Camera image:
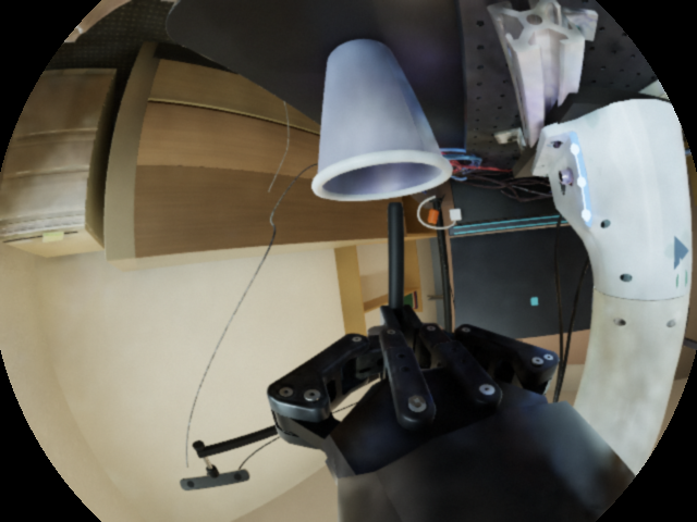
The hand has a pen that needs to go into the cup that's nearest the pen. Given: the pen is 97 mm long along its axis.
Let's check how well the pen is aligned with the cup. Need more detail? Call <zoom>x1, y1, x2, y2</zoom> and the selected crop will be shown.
<zoom>260, 30, 540, 310</zoom>
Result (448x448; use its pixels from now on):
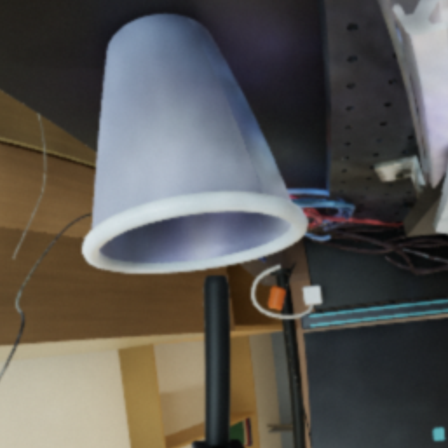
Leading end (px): (215, 276)
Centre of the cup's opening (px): (196, 248)
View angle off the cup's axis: 75.3 degrees
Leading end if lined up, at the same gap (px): (200, 274)
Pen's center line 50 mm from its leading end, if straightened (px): (230, 397)
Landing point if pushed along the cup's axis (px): (212, 252)

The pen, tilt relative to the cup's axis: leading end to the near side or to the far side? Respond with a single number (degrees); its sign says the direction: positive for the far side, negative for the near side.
-2.0

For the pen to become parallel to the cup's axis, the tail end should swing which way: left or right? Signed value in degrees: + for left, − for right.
-6.2

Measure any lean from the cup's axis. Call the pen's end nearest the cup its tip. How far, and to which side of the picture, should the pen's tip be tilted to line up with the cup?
6.2° to the left

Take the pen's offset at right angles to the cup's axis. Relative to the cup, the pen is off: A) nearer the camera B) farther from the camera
B

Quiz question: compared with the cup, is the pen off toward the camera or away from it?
Away from it
